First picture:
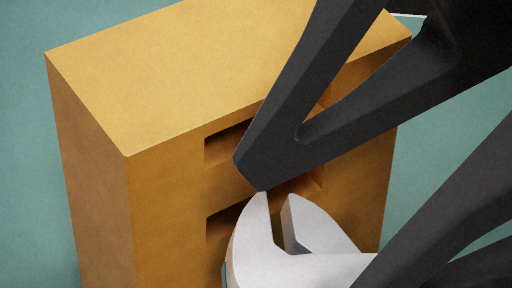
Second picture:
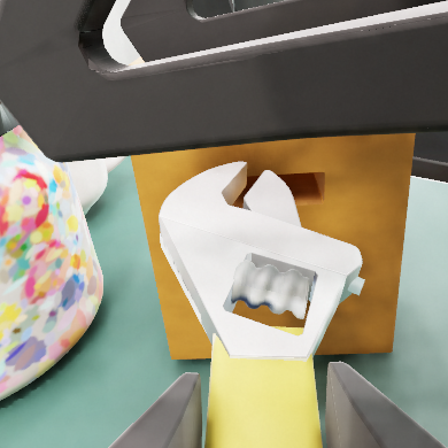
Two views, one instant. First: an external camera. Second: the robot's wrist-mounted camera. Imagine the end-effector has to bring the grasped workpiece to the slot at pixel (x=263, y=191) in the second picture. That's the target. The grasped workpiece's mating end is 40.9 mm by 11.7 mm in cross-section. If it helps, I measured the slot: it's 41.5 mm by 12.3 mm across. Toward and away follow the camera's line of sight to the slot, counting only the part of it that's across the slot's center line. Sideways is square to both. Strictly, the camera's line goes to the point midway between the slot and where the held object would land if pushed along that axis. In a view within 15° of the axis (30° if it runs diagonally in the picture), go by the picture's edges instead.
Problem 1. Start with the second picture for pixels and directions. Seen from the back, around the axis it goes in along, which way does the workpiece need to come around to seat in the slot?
Counterclockwise

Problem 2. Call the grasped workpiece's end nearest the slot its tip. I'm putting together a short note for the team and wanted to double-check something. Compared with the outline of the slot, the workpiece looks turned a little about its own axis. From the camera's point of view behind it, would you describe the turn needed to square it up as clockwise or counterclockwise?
Counterclockwise
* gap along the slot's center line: 5 mm
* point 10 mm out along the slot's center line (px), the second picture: (264, 206)

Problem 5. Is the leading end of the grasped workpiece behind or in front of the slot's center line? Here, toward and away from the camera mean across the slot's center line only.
in front

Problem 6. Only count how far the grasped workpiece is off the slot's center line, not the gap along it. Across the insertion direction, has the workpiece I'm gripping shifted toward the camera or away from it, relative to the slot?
It has shifted toward the camera.

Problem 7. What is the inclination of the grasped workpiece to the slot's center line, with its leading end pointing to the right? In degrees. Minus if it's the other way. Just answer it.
1
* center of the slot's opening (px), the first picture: (265, 203)
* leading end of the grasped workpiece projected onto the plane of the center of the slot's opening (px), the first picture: (243, 191)
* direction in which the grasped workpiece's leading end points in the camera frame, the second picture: [0.04, -0.61, 0.79]
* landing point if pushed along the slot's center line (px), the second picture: (237, 167)
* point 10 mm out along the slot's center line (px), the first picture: (284, 225)
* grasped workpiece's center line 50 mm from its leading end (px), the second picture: (232, 308)

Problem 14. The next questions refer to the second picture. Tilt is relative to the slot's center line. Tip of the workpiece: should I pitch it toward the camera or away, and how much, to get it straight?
Away, 13°

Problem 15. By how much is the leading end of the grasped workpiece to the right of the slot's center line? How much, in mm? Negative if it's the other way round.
-8

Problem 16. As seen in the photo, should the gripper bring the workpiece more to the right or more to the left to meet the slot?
It should bring it more to the right.
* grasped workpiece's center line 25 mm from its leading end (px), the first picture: (298, 272)
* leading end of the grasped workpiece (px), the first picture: (252, 201)
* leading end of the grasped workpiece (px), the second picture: (237, 172)

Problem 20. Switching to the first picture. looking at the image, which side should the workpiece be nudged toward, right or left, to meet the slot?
right

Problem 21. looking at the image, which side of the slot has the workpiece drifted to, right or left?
left

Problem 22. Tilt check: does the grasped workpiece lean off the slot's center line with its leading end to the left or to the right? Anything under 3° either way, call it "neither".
right
